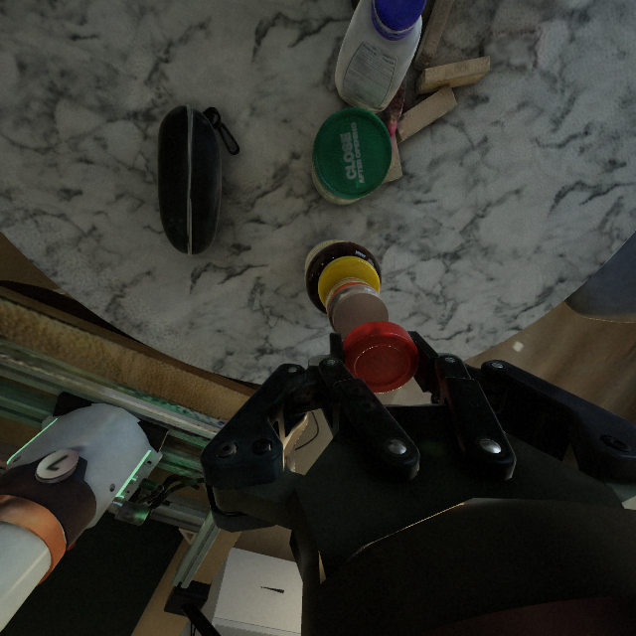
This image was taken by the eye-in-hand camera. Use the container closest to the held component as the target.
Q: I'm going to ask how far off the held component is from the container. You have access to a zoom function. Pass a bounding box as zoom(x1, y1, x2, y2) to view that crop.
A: zoom(310, 270, 440, 400)
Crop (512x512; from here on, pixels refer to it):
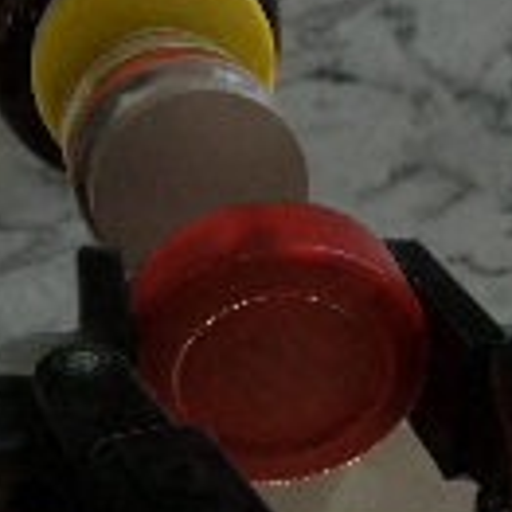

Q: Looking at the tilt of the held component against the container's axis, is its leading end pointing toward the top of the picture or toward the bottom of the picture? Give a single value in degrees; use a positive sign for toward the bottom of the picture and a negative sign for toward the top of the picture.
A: -13

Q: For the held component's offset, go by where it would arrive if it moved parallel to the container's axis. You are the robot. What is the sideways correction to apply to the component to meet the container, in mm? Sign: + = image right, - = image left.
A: -2 mm

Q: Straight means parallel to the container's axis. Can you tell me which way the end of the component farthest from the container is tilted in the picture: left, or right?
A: Left

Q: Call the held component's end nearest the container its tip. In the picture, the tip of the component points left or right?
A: right

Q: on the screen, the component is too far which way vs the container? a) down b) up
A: a

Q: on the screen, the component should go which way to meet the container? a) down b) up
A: b
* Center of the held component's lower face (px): (259, 319)
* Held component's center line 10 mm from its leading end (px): (271, 362)
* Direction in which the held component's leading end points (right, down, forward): [0.02, -0.51, 0.86]
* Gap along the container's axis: 33 mm
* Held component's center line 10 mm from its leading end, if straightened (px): (278, 349)
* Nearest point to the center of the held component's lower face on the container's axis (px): (247, 263)
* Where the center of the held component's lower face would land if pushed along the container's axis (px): (212, 244)
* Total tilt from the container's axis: 13°
